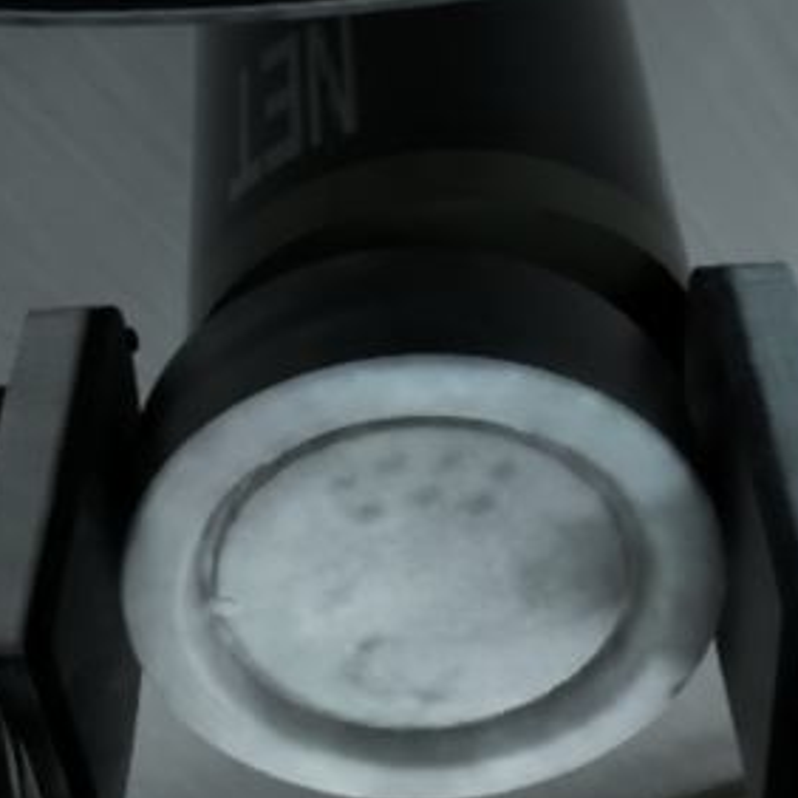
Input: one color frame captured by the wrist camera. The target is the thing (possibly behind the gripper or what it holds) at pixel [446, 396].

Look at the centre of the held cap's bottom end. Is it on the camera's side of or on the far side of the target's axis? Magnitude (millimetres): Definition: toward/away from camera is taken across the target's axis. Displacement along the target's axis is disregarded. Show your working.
Leading end at [414, 483], target at [446, 396]
Gap along the axis ≈ 11.2 mm
Pushed straight on, it lands at [406, 370]
Its miss has a component of 28.9 px towards the camera
Scale that way ≈ 8.81 px/mm
Offset = 28.9 / 8.81 = 3.3 mm
Final answer: camera's side, 3.3 mm
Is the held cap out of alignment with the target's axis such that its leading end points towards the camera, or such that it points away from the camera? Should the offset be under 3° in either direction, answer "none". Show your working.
Leading end at [414, 483]
10 mm back along its center line: [419, 578]
If it were straight, that would be at [421, 595]
The difference has a component of 15.6 px towards the camera
At about 8.64 px/mm, that's 15.6 / 8.64 = 1.8 mm
Its back end leans asin(1.8 / 10) = 10° that way, so its leading end points away from the camera
Final answer: away
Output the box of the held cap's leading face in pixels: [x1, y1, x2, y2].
[133, 246, 694, 678]
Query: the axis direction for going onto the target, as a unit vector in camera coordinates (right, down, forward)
[-0.03, -0.77, 0.64]
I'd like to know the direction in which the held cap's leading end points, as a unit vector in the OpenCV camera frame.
[-0.01, -0.65, 0.76]
